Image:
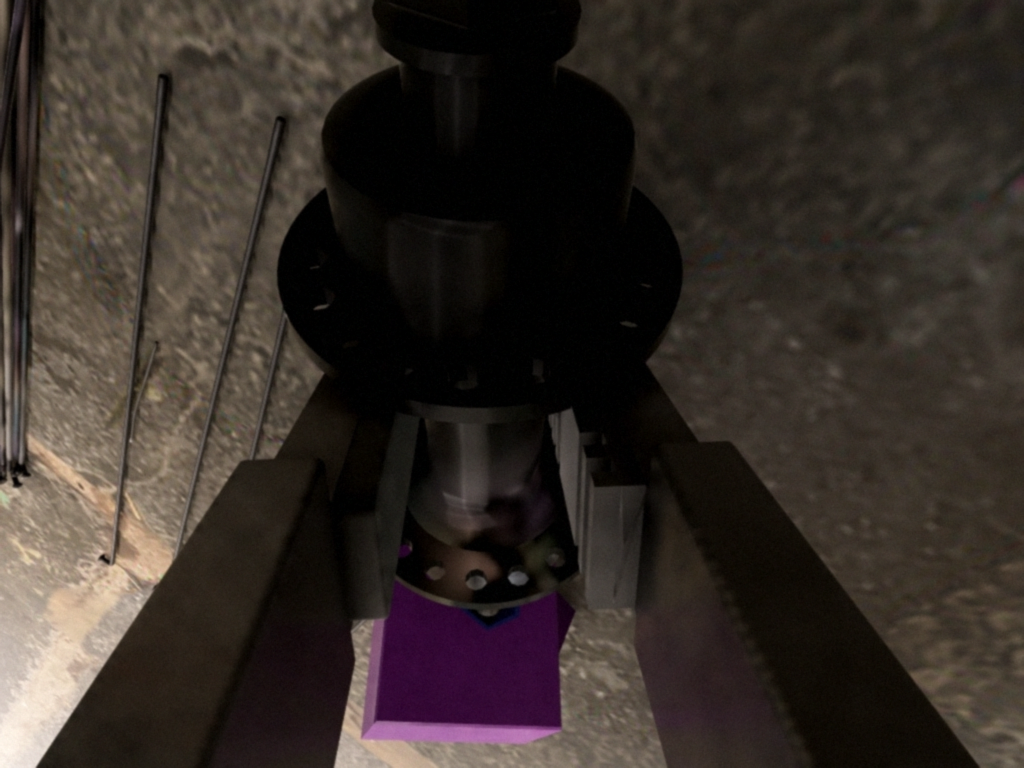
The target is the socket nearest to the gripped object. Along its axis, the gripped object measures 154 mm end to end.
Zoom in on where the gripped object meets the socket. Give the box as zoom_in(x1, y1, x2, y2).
zoom_in(360, 518, 610, 768)
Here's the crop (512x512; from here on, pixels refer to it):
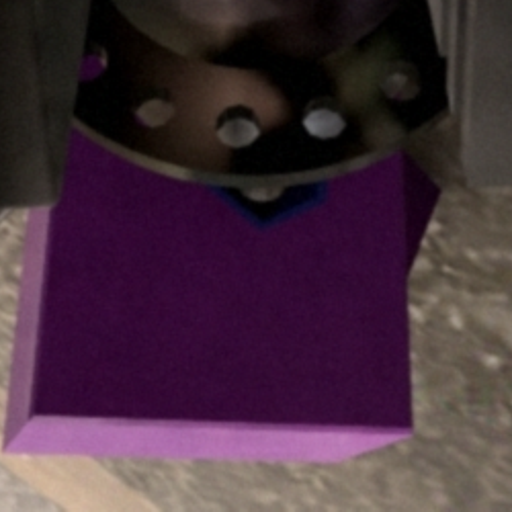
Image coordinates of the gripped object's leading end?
(263, 169)
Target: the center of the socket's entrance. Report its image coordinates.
(267, 155)
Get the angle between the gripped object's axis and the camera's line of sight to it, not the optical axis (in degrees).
21°
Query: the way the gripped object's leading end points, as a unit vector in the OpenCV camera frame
[-0.02, 0.63, 0.78]
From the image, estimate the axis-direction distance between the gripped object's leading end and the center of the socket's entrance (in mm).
9.2 mm
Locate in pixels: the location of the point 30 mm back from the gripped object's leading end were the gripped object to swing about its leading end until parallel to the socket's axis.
(343, 80)
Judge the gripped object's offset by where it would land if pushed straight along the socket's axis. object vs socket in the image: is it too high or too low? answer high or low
low
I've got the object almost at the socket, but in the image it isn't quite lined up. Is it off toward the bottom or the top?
bottom
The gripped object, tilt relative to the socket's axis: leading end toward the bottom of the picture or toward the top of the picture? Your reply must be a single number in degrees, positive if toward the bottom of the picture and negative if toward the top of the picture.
+5
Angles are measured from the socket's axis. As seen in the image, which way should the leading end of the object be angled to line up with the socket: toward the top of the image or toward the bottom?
top
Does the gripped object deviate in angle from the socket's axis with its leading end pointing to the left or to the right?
right
